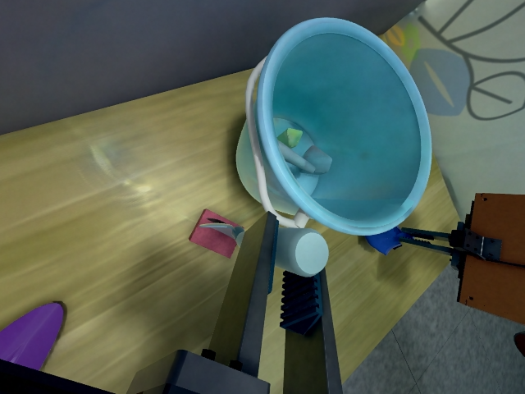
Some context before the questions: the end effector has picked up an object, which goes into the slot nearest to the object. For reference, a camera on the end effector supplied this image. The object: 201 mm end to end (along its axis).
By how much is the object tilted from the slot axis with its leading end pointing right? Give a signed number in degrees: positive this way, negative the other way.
-1
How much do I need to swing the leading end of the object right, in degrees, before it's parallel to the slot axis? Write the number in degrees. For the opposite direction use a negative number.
1
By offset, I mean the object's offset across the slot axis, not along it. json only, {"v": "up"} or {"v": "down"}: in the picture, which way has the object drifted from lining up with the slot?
{"v": "down"}
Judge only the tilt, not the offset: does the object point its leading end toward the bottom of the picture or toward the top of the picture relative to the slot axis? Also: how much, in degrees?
down, 4°
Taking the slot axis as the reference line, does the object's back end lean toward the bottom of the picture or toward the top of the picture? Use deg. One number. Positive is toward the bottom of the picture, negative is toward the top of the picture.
-4
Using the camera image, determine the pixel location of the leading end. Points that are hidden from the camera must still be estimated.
(220, 231)
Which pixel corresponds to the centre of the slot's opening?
(221, 223)
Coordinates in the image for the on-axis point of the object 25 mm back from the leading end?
(224, 231)
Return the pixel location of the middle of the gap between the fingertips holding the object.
(283, 240)
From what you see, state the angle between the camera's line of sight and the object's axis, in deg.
12°
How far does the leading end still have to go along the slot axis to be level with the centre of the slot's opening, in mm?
Unclear from nearly end-on: probably 11 to 43 mm. A look from the side would help.
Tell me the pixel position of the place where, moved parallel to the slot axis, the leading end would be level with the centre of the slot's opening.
(217, 230)
